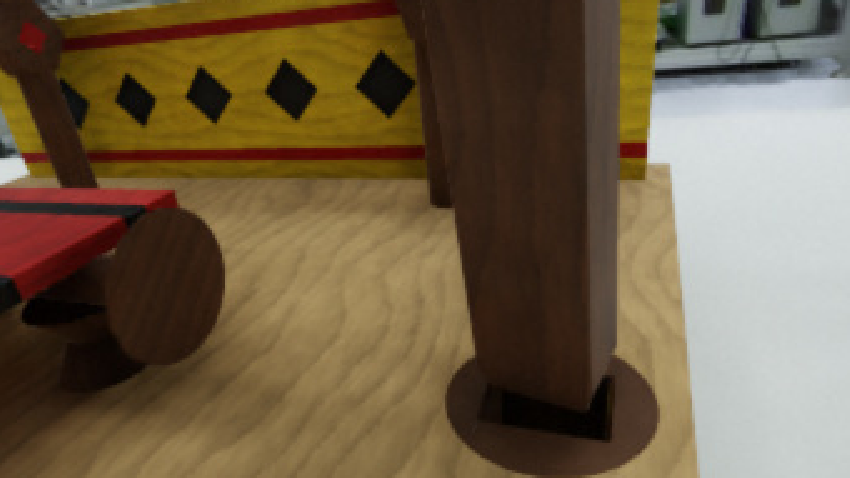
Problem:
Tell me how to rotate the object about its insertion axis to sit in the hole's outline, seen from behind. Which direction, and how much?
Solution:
Counterclockwise, 12 degrees
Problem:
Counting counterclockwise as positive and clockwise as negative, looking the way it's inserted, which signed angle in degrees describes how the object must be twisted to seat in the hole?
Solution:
12°
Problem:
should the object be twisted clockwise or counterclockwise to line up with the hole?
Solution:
counterclockwise
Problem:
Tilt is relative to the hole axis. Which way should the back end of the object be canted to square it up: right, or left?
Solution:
It should be canted right.
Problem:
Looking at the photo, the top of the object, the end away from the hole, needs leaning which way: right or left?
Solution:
right
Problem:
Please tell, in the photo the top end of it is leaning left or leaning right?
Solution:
left
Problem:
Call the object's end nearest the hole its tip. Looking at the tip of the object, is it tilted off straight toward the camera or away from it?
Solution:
Away
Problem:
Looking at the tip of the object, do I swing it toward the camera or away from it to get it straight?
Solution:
Toward
